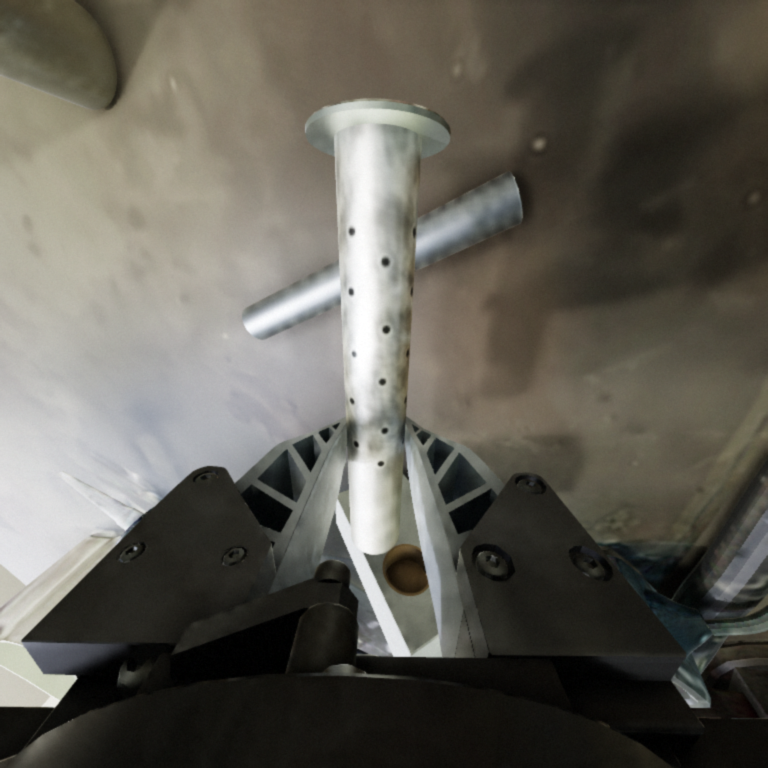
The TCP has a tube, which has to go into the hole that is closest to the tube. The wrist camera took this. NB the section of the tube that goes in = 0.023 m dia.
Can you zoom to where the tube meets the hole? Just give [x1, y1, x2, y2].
[210, 410, 490, 690]
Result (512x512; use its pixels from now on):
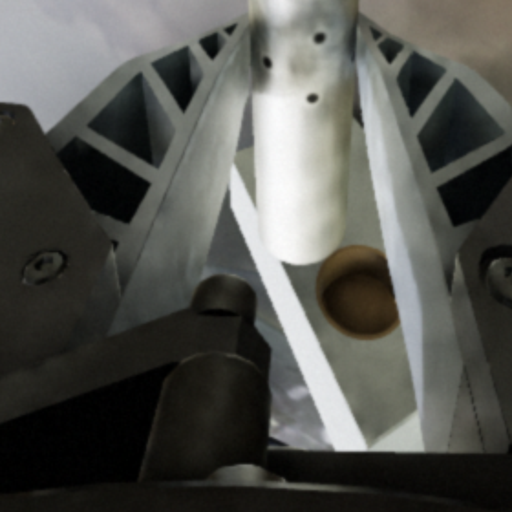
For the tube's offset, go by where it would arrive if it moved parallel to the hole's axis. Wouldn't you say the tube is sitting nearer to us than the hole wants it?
Yes
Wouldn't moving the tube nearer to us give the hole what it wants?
No
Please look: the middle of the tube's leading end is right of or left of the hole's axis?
Left
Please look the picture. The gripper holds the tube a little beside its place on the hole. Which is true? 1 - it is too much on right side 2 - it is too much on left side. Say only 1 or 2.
2
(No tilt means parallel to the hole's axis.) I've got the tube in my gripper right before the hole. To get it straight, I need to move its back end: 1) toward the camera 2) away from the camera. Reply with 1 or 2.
1
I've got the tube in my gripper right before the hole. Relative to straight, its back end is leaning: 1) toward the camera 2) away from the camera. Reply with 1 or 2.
2
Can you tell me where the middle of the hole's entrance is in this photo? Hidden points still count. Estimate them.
x=361, y=288
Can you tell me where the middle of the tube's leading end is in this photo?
x=302, y=223
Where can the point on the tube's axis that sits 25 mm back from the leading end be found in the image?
x=302, y=151
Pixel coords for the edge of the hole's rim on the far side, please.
x=363, y=248
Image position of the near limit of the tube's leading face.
x=295, y=265
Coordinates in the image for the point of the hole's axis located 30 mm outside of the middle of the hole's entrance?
x=370, y=222
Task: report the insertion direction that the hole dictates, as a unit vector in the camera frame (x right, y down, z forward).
[-0.04, 0.90, 0.44]
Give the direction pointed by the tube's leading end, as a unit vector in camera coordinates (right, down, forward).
[-0.02, 0.91, 0.41]
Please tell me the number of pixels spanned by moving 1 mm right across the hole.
3.4
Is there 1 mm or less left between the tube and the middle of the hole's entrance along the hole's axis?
No
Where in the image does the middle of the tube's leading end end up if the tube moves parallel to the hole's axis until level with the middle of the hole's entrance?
x=298, y=303
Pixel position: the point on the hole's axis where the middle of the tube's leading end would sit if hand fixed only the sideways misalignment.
x=371, y=209
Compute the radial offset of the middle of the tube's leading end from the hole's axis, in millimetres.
19
